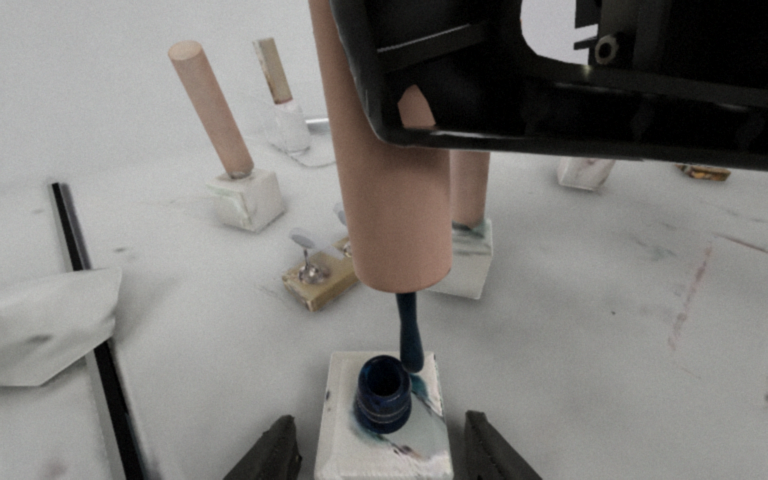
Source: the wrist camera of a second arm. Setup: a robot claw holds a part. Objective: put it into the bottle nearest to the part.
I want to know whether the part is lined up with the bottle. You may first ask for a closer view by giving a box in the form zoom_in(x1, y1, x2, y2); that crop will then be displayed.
zoom_in(310, 240, 490, 420)
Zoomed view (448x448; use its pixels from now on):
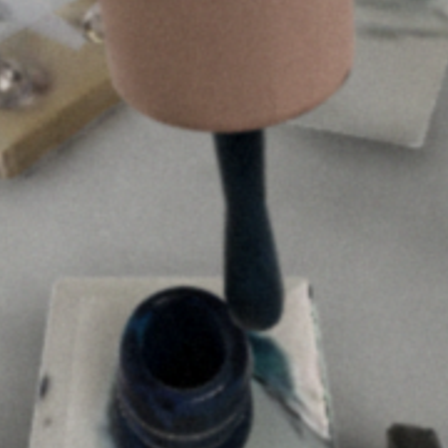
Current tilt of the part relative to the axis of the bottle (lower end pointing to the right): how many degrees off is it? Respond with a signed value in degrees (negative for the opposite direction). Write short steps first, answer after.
Lower end at (256, 317)
20 mm back along its center line: (237, 119)
If it were straight, that would be at (277, 155)
The difference has a component of 41.6 px to the left
At about 15.36 px/mm, that's 41.6 / 15.36 = 2.7 mm
Its top leans asin(2.7 / 20) = 8° that way, so its lower end points to the right
Final answer: +8
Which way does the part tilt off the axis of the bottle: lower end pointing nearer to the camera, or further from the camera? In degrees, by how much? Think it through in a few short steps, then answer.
Lower end at (256, 317)
20 mm back along its center line: (237, 119)
If it were straight, that would be at (277, 155)
The difference has a component of 38.1 px further from the camera
At about 11.69 px/mm, that's 38.1 / 11.69 = 3.3 mm
Its top leans asin(3.3 / 20) = 9° that way, so its lower end points nearer to the camera
Final answer: 9 degrees nearer
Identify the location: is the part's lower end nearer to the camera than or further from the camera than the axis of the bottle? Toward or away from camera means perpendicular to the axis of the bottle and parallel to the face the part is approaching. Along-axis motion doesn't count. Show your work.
Lower end at (256, 317), bottle at (183, 341)
Gap along the axis ≈ 6.5 mm
Pushed straight in, it lands at (252, 355)
Its miss has a component of 7.5 px nearer to the camera
Scale that way ≈ 11.46 px/mm
Offset = 7.5 / 11.46 = 0.7 mm
Final answer: nearer
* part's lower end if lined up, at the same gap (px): (184, 302)
